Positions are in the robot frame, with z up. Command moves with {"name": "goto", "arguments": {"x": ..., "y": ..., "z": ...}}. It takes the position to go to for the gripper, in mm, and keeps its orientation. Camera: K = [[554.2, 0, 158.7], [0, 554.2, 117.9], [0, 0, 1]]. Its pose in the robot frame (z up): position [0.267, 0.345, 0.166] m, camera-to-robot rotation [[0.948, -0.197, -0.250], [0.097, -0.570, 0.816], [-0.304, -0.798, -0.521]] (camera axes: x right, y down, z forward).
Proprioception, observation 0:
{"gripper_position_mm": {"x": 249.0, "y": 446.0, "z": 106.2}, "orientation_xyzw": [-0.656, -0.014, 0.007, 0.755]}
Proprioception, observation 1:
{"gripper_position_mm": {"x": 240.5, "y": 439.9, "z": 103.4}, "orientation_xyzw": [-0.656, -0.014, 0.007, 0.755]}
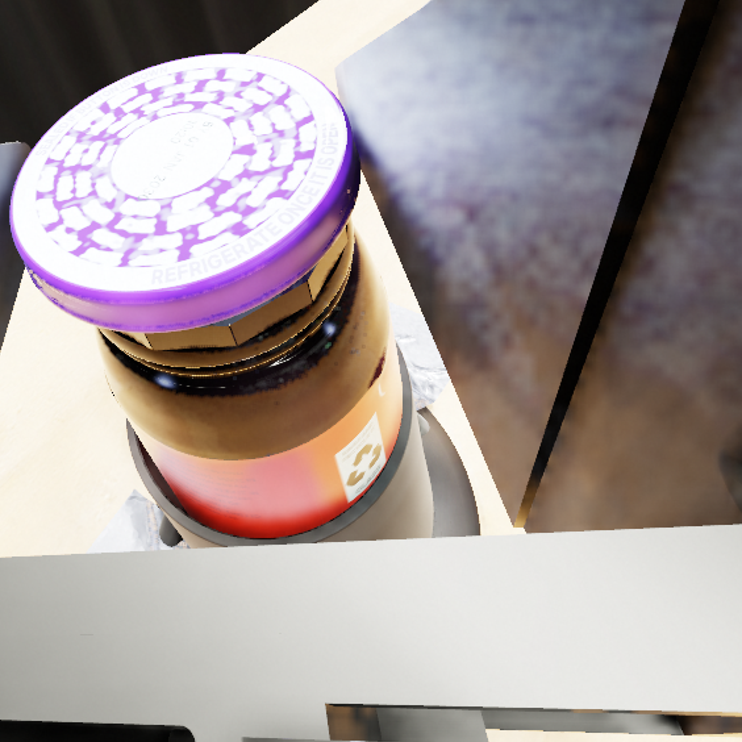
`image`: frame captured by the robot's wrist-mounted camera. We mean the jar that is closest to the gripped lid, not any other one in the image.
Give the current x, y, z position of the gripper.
{"x": 240.5, "y": 439.9, "z": 103.4}
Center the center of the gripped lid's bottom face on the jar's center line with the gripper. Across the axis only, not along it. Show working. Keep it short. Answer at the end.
Now at {"x": 240.5, "y": 439.9, "z": 103.4}
Move by {"x": -0.2, "y": 5.4, "z": 0.0}
x: 240.5 - 0.2 = 240.3
y: 439.9 + 5.4 = 445.3
z: 103.4 + 0.0 = 103.4
Final answer: {"name": "goto", "arguments": {"x": 240.3, "y": 445.3, "z": 103.4}}
